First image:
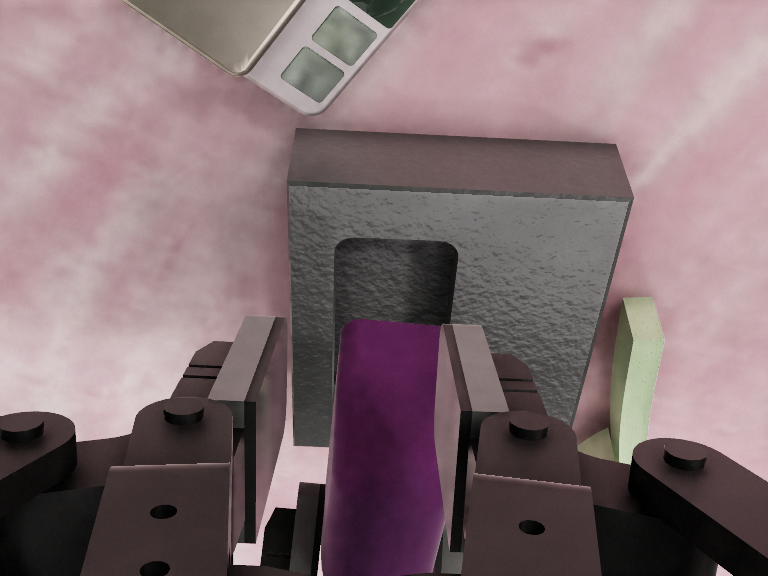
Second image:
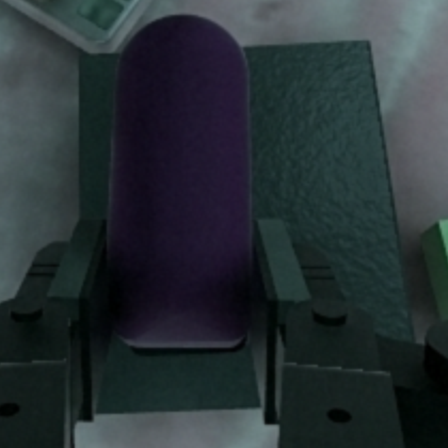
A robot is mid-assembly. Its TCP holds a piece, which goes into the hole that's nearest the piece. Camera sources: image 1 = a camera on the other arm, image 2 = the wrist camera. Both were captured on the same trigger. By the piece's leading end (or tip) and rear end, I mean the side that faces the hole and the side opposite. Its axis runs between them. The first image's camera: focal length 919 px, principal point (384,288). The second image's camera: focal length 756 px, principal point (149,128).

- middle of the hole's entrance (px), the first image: (390,339)
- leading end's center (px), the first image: (388,416)
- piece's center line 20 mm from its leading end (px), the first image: (386,481)
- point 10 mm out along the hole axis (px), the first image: (389,365)
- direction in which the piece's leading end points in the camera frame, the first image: [0.03, -0.64, 0.77]
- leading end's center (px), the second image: (182,200)
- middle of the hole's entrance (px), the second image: (182,219)
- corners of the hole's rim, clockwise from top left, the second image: (119,101), (232,95), (253,351), (126,357)
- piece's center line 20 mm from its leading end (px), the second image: (181,174)
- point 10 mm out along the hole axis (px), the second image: (182,209)
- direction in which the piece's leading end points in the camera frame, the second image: [0.05, 0.35, 0.94]
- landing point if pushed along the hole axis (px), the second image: (182,225)
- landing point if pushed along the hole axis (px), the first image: (389,343)
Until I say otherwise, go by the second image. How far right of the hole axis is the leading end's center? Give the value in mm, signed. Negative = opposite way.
-0.1
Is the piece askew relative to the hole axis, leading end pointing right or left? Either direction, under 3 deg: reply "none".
none
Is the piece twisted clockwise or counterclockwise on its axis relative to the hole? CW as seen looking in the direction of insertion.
clockwise
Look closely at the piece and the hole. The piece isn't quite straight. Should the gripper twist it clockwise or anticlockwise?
anticlockwise
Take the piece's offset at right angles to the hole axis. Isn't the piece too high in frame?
No
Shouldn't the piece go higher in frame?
Yes
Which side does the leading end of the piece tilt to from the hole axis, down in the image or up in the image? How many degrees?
0.4 deg down
